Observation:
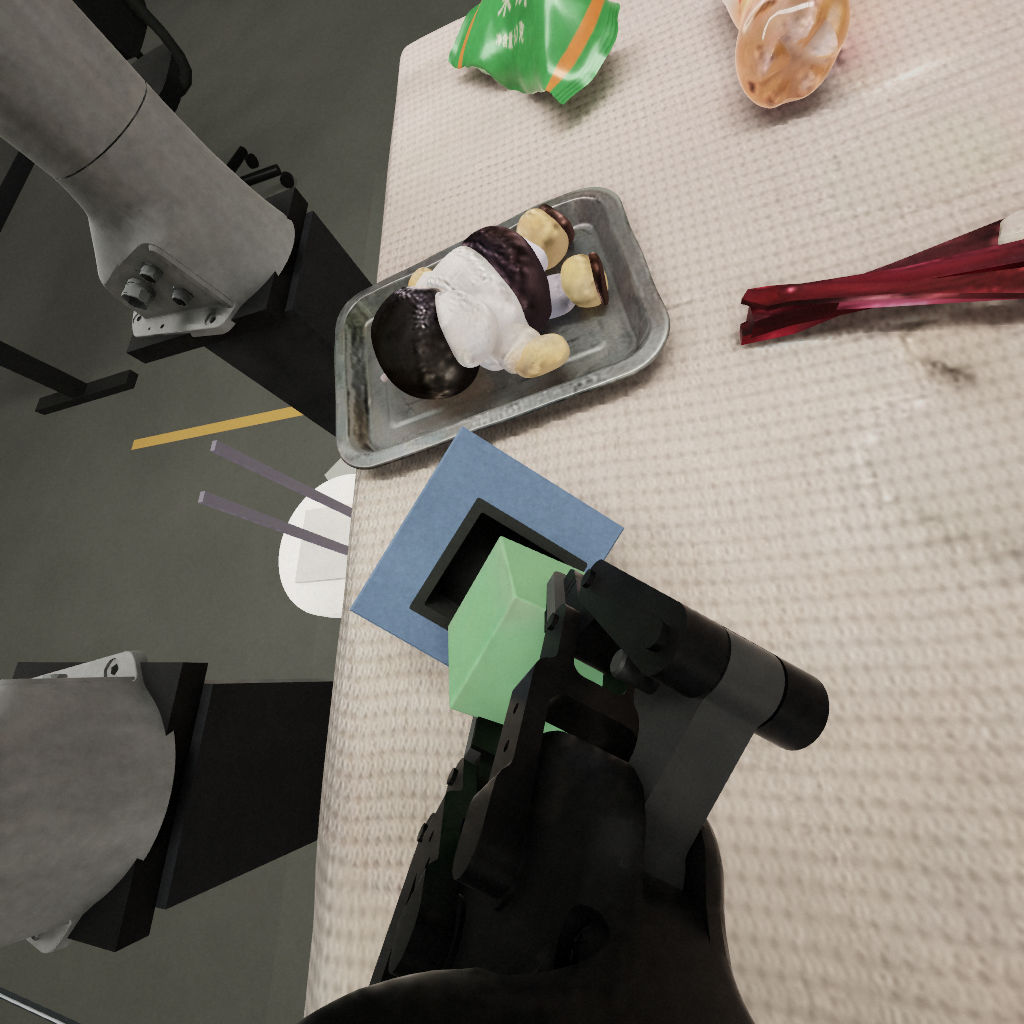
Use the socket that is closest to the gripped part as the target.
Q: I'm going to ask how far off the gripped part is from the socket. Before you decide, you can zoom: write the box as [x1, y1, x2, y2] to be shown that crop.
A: [360, 460, 680, 780]
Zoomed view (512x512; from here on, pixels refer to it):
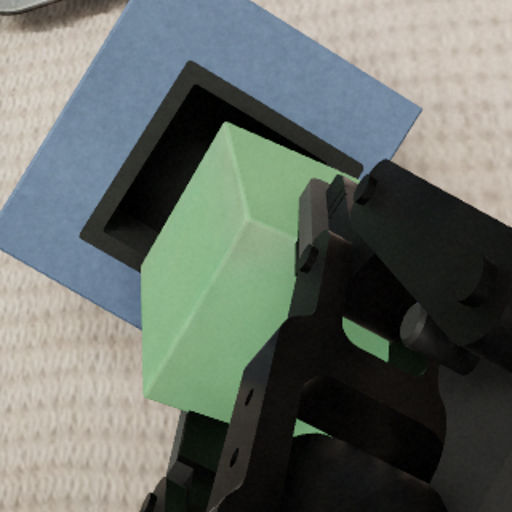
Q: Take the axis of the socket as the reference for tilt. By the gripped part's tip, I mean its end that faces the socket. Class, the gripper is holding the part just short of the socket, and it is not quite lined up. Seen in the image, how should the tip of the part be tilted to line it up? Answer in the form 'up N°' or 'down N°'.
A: down 17°
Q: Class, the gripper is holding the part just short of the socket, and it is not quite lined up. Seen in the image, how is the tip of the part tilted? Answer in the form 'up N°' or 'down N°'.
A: up 17°
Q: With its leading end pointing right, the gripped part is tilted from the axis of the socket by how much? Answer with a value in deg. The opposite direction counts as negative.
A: -3
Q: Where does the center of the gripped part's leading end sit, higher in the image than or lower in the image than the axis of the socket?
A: Lower
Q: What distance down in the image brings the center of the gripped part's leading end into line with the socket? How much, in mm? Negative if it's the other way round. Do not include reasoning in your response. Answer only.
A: -4.8
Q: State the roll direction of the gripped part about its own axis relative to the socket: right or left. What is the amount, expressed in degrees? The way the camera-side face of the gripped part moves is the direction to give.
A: 5° left
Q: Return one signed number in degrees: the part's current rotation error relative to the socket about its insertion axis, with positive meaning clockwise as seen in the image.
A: -5
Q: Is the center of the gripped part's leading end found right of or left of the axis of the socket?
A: Right
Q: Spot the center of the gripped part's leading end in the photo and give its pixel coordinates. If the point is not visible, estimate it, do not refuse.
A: (260, 227)
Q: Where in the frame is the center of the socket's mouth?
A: (223, 201)
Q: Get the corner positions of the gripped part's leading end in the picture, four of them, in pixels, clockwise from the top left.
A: (223, 117), (381, 188), (293, 323), (139, 266)
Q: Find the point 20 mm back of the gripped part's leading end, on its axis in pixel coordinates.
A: (271, 270)
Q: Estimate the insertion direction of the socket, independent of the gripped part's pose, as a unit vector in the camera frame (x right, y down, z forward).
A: [-0.06, -0.07, 1.00]
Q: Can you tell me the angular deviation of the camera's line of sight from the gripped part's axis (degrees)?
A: 33
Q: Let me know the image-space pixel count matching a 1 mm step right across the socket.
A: 3.4
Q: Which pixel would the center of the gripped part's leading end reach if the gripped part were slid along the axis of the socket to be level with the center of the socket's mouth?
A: (257, 216)
